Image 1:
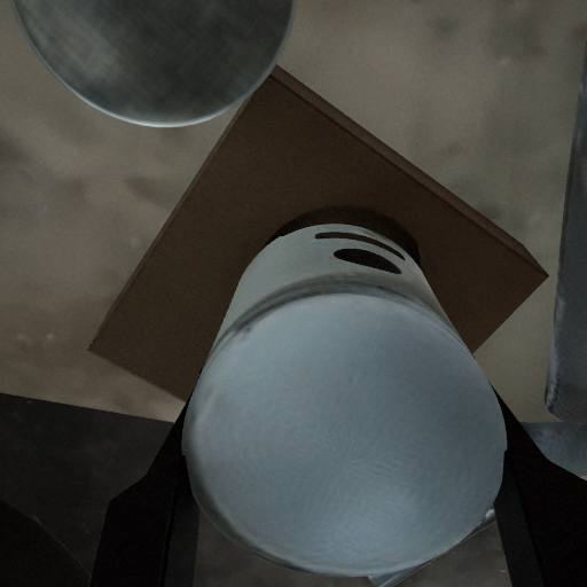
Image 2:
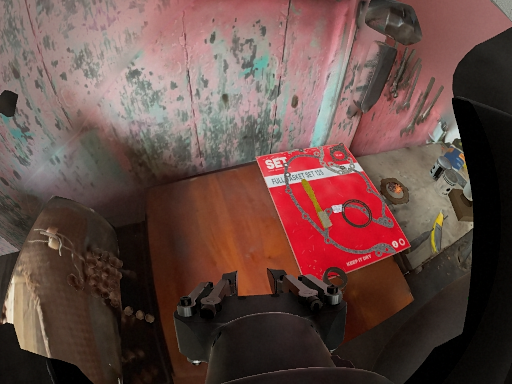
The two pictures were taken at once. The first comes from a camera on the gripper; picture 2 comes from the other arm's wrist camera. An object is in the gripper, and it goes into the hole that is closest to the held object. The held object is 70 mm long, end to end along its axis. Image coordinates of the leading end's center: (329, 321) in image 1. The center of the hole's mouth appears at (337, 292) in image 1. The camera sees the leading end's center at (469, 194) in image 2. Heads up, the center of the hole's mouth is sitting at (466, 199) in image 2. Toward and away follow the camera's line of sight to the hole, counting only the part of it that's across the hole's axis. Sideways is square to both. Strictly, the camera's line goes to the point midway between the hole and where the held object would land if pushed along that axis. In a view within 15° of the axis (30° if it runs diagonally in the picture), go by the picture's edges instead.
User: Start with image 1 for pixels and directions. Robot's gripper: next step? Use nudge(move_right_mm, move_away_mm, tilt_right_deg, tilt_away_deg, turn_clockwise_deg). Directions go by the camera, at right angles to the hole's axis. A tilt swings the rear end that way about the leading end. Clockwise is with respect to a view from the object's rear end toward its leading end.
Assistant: nudge(3.3, 4.2, 0, 9, 0)
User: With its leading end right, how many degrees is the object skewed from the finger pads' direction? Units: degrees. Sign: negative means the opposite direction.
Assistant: -0.7
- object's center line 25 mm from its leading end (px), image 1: (333, 358)
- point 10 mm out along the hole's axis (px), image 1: (339, 307)
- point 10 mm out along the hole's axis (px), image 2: (468, 197)
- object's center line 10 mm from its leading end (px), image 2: (471, 192)
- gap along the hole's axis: 25 mm
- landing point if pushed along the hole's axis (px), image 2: (465, 199)
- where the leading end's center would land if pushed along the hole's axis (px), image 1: (325, 281)
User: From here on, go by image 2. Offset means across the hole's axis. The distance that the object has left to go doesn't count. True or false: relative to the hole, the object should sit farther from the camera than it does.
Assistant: True
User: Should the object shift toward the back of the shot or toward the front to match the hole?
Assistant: Toward the back
